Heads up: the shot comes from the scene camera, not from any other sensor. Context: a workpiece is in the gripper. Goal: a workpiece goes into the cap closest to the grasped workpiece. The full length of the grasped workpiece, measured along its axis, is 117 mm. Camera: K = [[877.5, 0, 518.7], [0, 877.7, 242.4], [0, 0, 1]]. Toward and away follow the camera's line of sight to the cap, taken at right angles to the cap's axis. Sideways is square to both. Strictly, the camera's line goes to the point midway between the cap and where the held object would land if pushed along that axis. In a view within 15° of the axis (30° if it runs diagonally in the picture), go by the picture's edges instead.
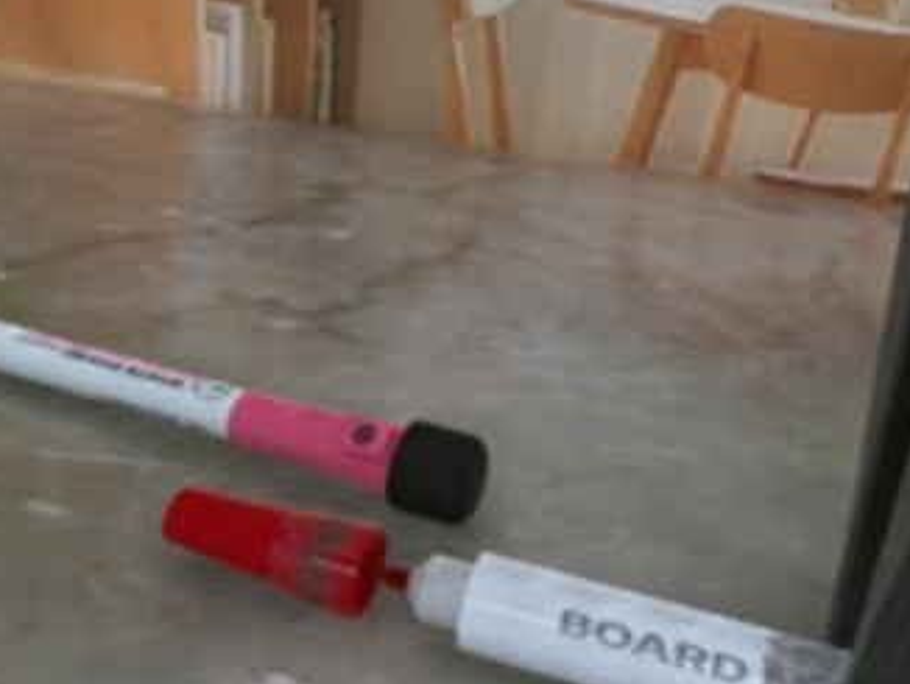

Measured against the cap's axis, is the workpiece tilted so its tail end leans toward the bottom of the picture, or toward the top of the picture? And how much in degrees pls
up, 2°
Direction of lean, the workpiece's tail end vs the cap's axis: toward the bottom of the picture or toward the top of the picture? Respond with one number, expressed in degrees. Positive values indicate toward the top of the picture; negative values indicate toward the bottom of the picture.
2
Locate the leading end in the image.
[379, 573]
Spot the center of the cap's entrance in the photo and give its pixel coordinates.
[369, 574]
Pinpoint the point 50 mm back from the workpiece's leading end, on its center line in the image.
[707, 666]
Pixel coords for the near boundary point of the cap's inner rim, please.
[357, 571]
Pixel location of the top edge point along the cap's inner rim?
[383, 532]
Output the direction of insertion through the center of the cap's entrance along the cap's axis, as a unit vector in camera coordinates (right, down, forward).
[-0.95, -0.21, 0.23]
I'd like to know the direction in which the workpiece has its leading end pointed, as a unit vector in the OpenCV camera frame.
[-0.96, -0.18, 0.22]
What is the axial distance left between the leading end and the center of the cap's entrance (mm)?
1.3 mm
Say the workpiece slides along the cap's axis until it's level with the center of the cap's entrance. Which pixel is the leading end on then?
[371, 571]
